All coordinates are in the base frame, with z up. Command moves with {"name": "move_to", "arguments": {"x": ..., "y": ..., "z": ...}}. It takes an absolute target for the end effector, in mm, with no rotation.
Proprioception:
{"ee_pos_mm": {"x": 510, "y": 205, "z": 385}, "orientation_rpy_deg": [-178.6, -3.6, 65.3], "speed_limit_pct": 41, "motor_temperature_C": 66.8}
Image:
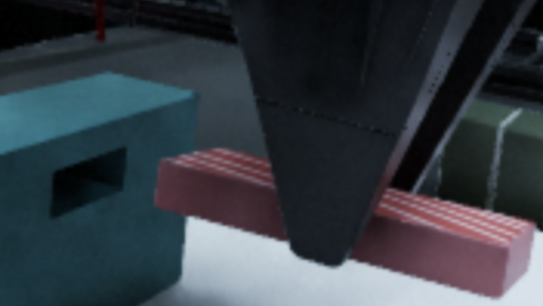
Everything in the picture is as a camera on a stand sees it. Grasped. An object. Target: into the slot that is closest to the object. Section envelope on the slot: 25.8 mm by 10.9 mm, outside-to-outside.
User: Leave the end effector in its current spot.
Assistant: {"name": "move_to", "arguments": {"x": 510, "y": 205, "z": 385}}
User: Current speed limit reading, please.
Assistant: 41%
